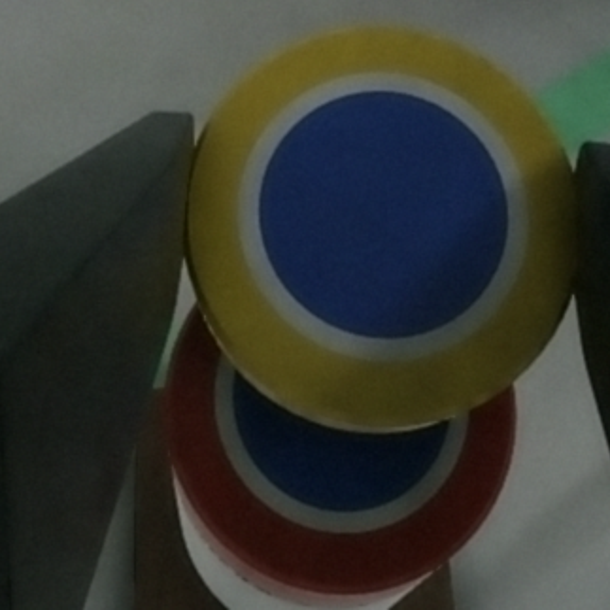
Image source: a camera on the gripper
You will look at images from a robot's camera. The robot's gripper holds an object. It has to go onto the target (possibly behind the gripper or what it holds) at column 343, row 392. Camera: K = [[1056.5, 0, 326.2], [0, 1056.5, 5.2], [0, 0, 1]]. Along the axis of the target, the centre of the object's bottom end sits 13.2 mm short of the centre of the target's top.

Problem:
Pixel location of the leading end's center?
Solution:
(372, 236)

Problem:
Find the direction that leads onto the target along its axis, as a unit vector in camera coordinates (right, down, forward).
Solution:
[-0.08, 0.57, 0.82]

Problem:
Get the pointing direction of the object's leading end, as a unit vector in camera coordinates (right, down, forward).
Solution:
[-0.05, 0.42, 0.91]

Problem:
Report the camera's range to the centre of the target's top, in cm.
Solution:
12.8 cm

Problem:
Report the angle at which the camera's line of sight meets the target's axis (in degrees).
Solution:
16°

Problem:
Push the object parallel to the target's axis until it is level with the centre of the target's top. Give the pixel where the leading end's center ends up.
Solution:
(359, 279)

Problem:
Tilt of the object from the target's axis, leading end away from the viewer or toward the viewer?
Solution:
away

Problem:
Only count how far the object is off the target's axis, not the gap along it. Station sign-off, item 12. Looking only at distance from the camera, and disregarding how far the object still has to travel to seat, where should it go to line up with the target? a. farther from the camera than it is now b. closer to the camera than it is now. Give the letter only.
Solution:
b

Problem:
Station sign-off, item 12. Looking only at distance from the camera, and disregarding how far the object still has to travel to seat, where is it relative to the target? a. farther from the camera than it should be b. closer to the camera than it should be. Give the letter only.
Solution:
a

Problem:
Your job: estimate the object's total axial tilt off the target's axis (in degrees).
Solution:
11°
